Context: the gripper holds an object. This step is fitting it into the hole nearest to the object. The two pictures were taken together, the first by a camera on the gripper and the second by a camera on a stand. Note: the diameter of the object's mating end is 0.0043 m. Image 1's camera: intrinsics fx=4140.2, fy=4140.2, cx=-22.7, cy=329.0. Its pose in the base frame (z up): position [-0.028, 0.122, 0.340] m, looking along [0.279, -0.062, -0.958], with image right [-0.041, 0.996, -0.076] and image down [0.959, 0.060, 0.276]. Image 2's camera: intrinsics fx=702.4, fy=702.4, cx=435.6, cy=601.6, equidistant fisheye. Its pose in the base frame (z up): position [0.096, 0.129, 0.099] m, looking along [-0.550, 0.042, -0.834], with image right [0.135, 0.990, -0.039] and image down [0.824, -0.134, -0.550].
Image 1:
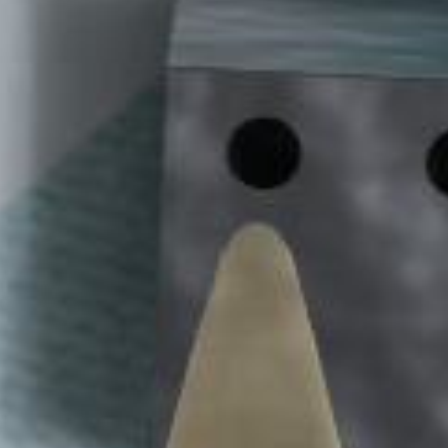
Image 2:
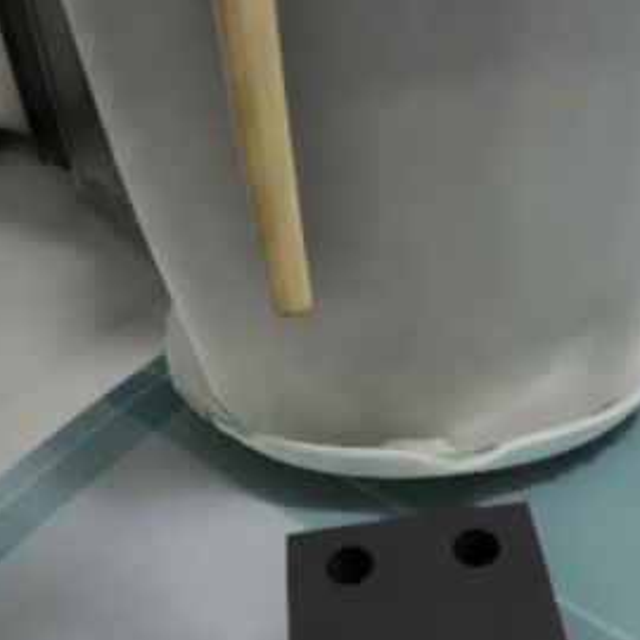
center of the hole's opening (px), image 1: [264, 153]
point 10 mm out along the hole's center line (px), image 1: [262, 185]
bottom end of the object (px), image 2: [293, 315]
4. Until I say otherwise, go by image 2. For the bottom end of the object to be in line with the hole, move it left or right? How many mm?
0.1 mm right
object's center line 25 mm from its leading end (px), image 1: [256, 264]
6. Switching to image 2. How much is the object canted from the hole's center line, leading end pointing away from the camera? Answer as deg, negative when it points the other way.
-12.4
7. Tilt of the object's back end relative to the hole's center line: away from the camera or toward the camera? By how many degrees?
12.4° away
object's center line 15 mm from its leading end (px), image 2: [264, 143]
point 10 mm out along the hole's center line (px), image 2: [336, 509]
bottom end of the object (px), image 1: [256, 247]
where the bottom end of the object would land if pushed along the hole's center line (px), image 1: [261, 133]
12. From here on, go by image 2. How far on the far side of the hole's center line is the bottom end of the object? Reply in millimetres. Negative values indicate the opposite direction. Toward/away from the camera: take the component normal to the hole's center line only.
1.6
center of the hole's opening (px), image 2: [349, 565]
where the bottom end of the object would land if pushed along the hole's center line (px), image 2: [346, 555]
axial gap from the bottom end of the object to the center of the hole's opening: 33.6 mm
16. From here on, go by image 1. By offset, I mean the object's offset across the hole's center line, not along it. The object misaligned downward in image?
No
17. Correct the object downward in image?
Yes
